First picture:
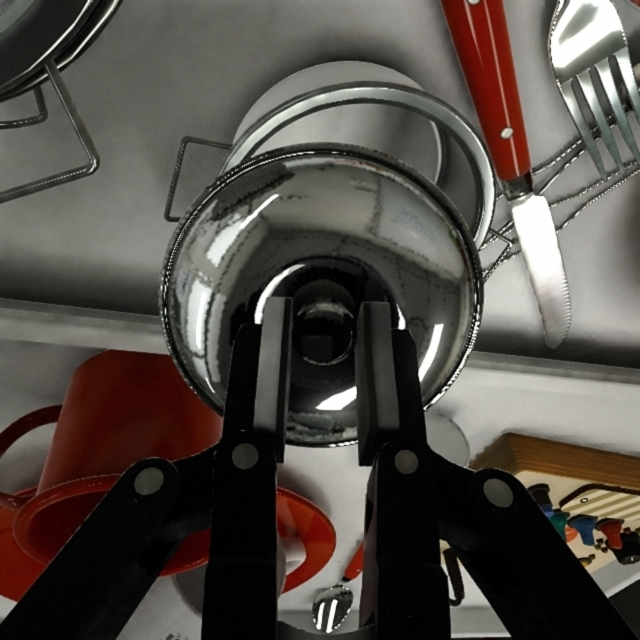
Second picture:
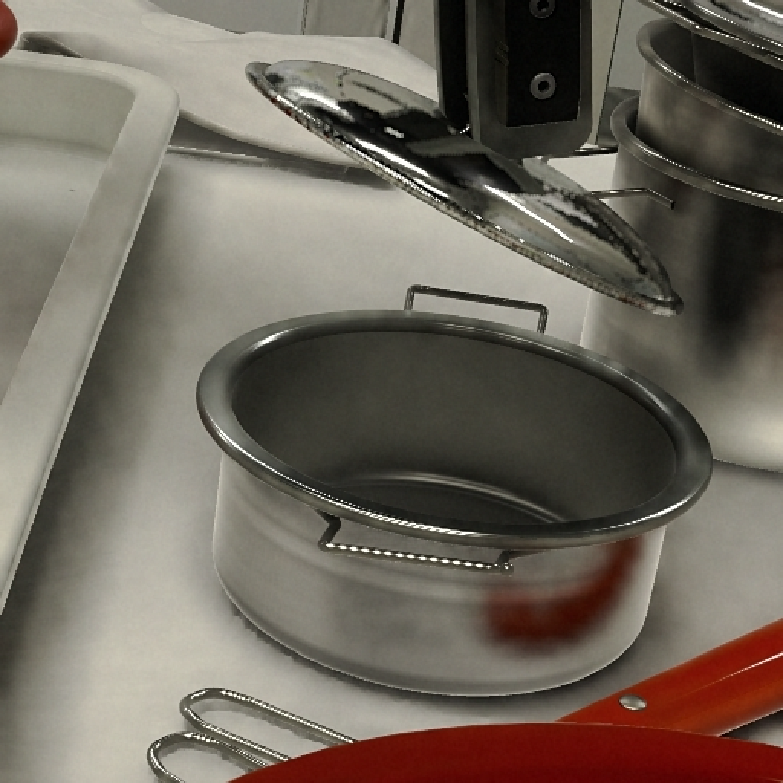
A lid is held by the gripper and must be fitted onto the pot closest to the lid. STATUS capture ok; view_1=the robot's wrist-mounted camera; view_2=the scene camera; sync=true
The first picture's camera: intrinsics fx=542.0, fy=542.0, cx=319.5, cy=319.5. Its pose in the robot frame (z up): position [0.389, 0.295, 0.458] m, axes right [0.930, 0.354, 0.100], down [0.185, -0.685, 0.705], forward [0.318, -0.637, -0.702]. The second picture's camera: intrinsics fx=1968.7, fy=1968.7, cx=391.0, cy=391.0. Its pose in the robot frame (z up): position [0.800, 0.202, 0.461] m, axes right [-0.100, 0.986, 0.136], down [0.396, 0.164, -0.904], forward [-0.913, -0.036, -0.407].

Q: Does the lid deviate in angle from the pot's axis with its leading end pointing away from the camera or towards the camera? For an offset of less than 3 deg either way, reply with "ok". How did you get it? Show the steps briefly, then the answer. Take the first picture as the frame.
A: If it were straight, the lid would be seen about 44° from end-on
It's seen about 21° from end-on
Its tail end leans 44 - 21 = 23° towards the camera, so its leading end points away from the camera
Answer: away

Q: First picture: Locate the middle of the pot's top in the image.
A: (354, 229)

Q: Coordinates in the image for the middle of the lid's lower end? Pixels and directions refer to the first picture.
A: (322, 310)

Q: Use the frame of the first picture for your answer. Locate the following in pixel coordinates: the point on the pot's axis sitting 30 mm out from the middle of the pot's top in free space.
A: (368, 286)

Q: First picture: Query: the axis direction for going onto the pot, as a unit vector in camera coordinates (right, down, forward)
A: [-0.10, -0.70, 0.70]

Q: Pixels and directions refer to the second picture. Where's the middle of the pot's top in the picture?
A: (456, 409)

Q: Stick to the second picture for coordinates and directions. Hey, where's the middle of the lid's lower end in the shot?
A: (462, 193)

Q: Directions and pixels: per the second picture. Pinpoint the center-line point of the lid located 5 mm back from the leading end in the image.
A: (475, 170)

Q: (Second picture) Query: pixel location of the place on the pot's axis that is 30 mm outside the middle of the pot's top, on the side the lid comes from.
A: (480, 264)

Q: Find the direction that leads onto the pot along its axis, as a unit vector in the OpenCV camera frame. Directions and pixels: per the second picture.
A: [-0.14, 0.90, 0.41]

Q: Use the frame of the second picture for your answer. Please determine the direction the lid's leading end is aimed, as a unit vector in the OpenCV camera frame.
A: [-0.48, 0.85, 0.21]

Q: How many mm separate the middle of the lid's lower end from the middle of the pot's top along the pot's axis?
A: 38.5 mm

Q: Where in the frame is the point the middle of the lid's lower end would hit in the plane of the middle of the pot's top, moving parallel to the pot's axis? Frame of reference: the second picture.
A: (433, 376)

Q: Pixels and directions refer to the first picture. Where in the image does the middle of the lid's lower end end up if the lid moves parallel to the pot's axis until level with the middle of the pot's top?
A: (310, 232)

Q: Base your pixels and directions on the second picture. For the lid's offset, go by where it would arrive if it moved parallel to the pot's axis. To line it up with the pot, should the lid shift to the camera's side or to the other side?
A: the camera's side

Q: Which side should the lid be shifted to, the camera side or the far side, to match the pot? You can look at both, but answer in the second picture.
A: The camera side, 14.1 mm.

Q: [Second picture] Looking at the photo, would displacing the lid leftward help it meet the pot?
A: No
